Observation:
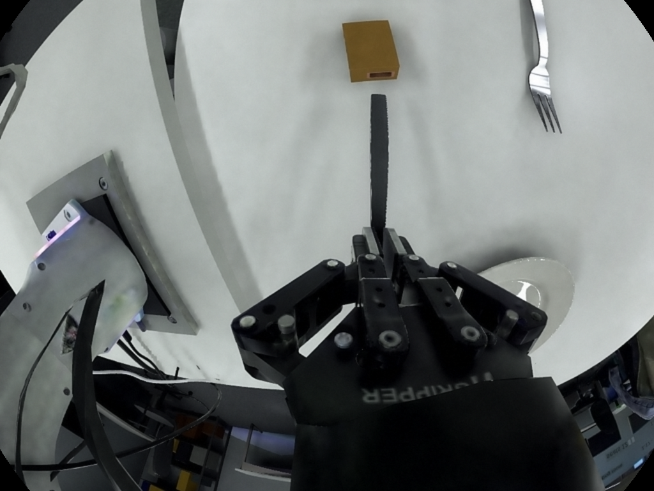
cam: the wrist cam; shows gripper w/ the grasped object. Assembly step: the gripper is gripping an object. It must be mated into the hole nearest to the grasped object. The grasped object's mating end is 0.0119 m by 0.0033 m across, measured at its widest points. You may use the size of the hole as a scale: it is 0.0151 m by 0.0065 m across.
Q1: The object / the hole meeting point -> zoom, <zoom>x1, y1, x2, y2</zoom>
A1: <zoom>330, 60, 430, 160</zoom>
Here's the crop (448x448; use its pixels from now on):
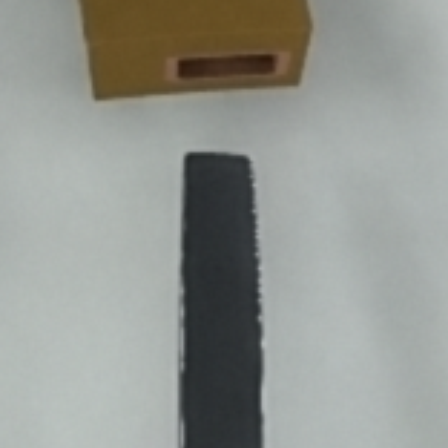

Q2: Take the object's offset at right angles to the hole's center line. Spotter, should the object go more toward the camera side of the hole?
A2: Yes

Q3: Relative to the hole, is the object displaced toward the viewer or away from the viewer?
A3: Away from the viewer

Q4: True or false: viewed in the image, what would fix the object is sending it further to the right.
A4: True

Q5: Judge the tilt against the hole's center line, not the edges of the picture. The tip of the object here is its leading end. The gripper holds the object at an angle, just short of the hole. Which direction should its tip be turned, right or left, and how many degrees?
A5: Left, 6.6 degrees
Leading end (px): (217, 157)
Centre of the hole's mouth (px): (227, 66)
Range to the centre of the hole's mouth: 19.0 cm
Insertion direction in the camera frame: [-0.09, -0.99, -0.10]
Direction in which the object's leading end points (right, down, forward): [0.02, -0.99, -0.11]
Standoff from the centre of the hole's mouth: 14.1 mm
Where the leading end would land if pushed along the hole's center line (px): (203, 78)
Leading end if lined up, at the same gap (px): (241, 145)
